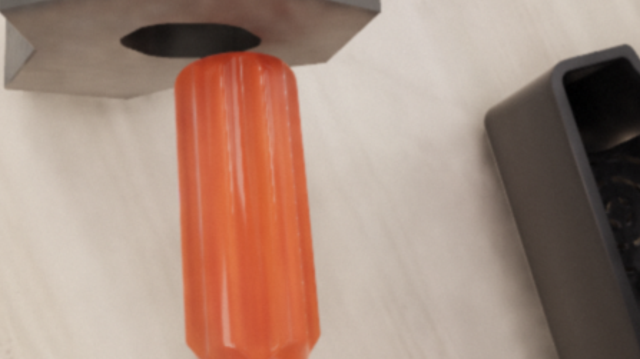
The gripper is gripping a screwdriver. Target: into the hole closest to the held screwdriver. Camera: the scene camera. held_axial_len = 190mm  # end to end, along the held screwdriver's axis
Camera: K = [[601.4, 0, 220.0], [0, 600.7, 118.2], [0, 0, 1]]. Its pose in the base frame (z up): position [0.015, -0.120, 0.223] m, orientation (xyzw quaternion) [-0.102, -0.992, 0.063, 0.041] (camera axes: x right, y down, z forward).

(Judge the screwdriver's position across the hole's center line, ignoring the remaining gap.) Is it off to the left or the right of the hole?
right

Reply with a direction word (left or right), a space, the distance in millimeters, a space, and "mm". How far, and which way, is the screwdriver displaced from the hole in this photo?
right 10 mm

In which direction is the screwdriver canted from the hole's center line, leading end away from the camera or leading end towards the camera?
away

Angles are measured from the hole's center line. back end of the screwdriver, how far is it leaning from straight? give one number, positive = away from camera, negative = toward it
-6°

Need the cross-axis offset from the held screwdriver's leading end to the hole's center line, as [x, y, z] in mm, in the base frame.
[10.1, -2.0, 1.9]

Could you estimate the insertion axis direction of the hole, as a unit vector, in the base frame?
[-0.19, -0.98, 0.00]

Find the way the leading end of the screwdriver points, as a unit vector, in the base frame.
[-0.15, -0.98, -0.11]

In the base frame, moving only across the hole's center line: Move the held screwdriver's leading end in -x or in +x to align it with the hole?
+x

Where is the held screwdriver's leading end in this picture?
(233, 66)

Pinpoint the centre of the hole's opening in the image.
(191, 42)

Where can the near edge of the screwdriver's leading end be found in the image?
(235, 47)

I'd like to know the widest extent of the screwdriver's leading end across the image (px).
107 px

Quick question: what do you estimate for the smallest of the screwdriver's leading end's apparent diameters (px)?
34 px

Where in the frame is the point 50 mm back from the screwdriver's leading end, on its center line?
(248, 279)

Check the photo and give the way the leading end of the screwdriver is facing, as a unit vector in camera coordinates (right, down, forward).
[-0.06, -0.97, 0.24]

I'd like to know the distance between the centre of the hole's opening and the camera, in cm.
14.5 cm

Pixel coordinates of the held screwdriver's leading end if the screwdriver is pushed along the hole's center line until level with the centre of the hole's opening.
(233, 44)
